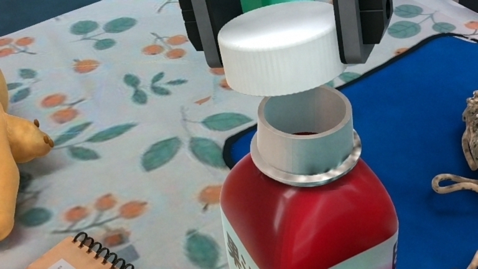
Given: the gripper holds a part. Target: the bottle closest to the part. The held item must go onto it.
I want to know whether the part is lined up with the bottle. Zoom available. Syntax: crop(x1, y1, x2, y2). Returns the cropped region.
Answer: crop(180, 0, 380, 200)
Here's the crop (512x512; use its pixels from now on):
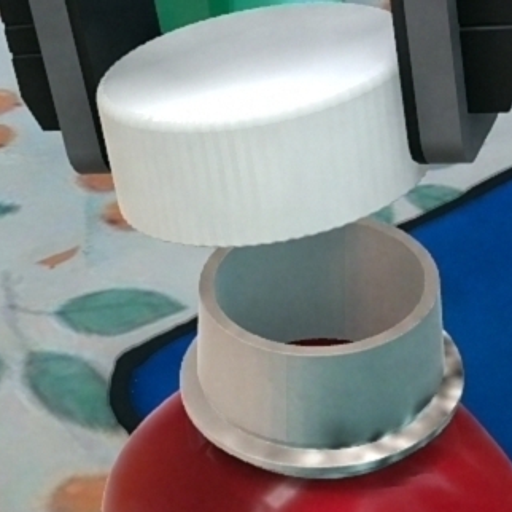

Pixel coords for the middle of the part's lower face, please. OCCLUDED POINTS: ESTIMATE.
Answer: (274, 176)

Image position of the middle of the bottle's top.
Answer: (318, 278)

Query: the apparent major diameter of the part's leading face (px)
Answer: 318 px

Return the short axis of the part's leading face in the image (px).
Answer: 123 px

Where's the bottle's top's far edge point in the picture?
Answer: (315, 208)

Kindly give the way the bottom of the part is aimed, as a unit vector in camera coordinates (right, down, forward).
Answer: [0.20, 0.87, 0.46]

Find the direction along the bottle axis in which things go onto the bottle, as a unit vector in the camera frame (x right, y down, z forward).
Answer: [0.07, 0.77, 0.63]

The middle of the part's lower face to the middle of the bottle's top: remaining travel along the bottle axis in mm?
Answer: 20 mm

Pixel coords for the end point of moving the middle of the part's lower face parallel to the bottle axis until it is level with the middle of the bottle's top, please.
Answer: (278, 296)

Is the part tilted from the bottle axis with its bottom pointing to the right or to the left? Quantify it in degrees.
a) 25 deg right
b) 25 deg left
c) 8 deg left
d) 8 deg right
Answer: d

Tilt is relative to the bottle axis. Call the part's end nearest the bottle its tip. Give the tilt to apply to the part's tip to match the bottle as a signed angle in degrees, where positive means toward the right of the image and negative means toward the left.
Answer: -8°

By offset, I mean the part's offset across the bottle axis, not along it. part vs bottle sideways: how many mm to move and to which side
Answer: 5 mm, right

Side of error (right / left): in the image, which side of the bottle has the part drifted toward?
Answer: Left

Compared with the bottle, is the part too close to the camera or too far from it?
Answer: Too close

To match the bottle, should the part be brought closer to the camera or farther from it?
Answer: Farther

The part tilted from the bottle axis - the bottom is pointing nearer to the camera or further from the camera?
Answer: Nearer
